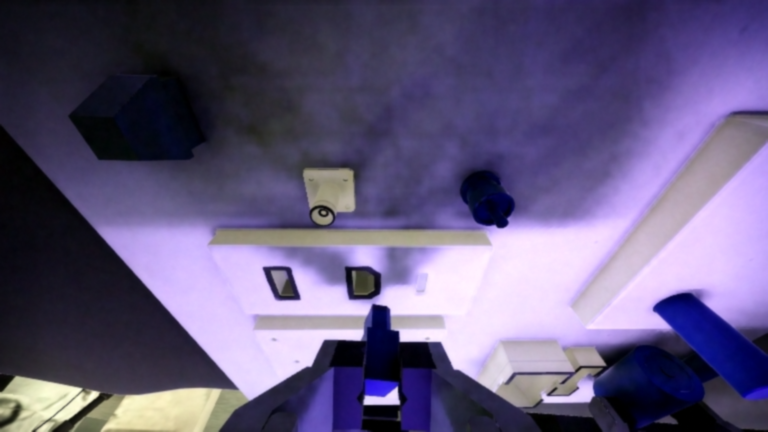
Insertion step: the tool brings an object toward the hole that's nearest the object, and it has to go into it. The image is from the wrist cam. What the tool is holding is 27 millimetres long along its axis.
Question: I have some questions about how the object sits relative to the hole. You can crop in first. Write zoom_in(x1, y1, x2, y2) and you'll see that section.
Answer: zoom_in(270, 220, 450, 400)
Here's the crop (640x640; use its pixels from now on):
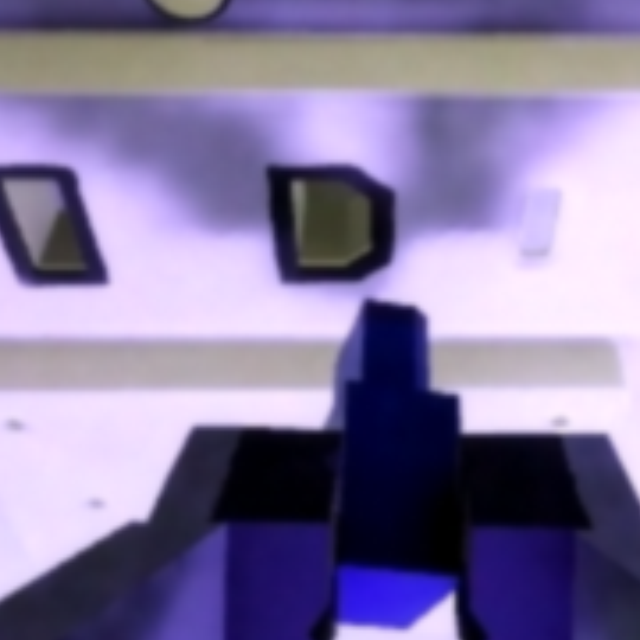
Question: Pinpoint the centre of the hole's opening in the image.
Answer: (332, 228)
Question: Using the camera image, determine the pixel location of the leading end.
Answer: (381, 335)
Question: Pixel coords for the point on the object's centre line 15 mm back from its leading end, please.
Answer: (378, 469)
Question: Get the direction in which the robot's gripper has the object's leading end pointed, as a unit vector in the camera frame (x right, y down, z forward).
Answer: [0.01, -0.67, 0.74]
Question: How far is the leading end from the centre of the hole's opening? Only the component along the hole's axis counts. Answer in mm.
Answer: 12 mm
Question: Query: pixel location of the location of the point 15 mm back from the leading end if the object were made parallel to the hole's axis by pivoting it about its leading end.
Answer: (380, 464)
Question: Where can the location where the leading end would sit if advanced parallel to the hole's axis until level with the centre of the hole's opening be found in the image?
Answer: (382, 249)
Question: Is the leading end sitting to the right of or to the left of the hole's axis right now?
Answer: Right
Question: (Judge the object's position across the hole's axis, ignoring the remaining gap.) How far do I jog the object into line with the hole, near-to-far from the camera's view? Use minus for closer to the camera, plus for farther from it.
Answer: -4 mm
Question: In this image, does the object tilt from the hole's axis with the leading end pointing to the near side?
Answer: Yes
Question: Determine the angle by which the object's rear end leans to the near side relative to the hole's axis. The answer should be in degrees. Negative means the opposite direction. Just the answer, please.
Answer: -6
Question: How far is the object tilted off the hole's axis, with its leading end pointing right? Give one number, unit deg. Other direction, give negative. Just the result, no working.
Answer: 1
